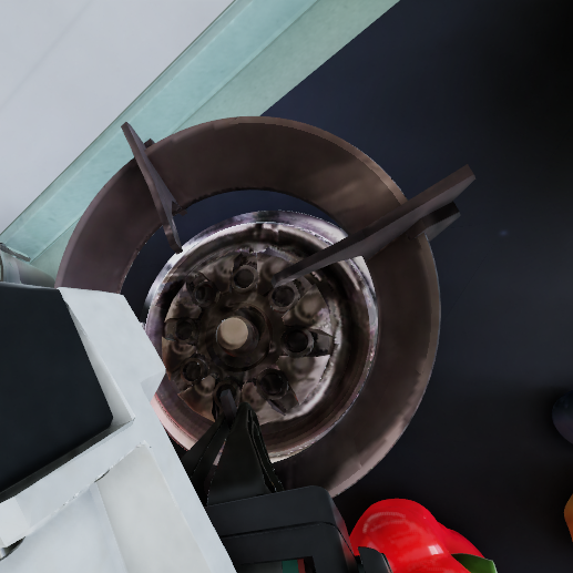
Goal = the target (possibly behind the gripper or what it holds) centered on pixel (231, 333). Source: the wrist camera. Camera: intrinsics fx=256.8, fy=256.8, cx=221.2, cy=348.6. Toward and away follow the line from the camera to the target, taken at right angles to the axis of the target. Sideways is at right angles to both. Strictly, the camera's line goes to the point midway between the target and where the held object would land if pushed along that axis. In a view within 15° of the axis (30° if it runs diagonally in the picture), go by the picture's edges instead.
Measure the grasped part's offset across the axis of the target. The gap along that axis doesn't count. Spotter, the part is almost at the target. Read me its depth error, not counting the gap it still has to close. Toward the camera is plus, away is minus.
-4 mm
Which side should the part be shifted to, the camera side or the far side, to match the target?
The camera side, 4 mm.
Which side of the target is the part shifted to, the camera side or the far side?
The far side, 4 mm.
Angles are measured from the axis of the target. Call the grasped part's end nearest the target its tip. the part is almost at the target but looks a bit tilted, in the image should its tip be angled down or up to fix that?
its tip should be angled down.
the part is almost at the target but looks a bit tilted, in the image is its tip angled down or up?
its tip is angled up.
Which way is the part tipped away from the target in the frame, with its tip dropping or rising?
rising
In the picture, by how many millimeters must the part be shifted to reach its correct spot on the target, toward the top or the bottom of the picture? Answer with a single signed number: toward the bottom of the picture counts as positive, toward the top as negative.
+2 mm
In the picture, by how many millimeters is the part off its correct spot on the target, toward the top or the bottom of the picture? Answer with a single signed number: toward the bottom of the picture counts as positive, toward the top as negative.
-2 mm
